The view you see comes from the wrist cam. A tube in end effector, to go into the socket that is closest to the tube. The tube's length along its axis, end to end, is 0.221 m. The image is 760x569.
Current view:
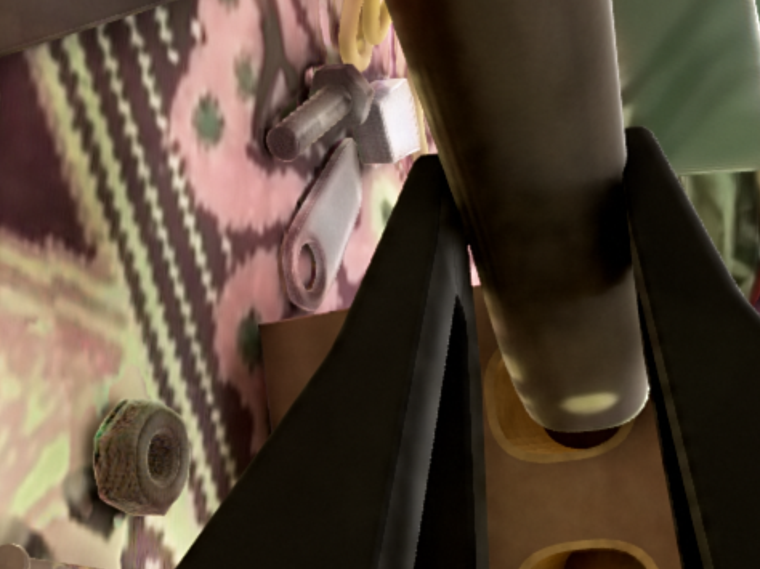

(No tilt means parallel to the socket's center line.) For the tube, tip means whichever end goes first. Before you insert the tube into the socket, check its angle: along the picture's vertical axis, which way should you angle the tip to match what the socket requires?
Up
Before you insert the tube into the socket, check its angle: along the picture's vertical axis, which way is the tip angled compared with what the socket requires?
Down
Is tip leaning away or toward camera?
away
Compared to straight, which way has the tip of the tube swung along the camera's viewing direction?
Away from the camera
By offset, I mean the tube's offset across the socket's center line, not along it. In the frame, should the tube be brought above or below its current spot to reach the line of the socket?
Below
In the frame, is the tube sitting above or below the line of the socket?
Above
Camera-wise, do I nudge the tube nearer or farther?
farther
